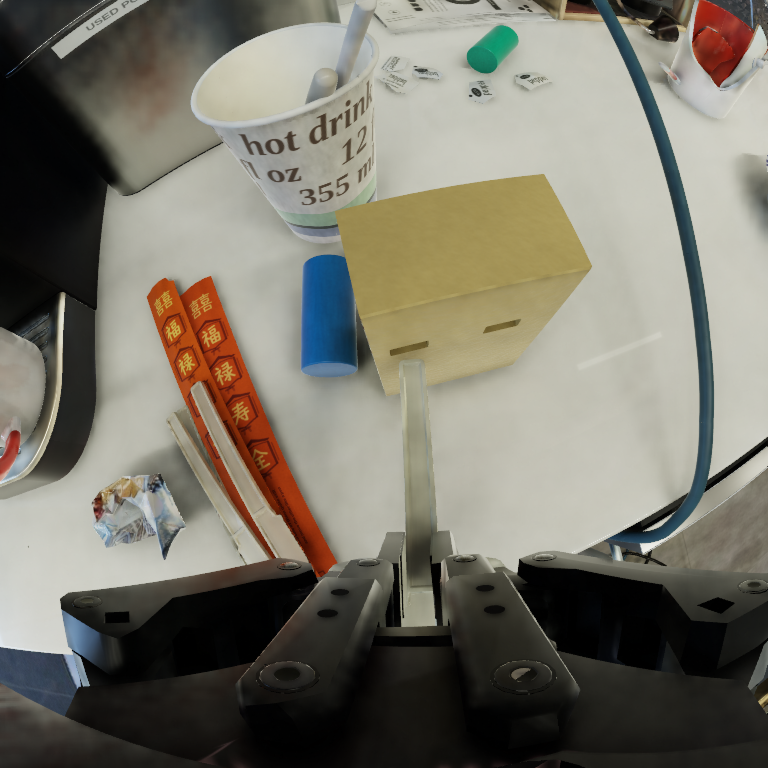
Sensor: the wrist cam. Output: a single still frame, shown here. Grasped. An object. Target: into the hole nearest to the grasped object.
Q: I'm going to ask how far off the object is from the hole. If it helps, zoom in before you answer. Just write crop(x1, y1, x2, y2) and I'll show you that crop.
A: crop(370, 330, 490, 450)
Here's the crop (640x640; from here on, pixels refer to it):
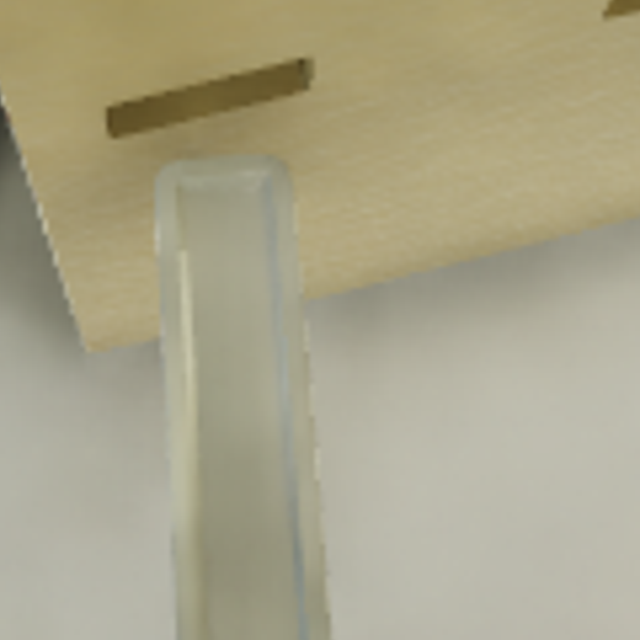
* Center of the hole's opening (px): (209,98)
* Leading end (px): (222,162)
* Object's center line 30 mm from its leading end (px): (250,598)
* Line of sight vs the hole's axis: 72°
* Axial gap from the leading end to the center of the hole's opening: 3 mm
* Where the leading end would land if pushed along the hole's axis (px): (210,120)
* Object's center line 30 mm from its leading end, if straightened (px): (333,585)
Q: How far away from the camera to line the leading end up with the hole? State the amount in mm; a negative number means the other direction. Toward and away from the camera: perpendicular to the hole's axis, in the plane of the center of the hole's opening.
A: -5
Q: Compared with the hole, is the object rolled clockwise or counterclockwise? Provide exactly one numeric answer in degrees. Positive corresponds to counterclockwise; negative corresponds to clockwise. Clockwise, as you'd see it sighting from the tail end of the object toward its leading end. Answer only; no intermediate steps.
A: 1
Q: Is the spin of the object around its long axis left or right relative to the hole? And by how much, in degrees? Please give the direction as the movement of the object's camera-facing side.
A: Left, 1°
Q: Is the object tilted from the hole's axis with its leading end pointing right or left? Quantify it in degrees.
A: Right, 11°
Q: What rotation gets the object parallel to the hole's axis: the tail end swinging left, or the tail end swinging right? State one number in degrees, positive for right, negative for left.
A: 11
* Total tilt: 11°
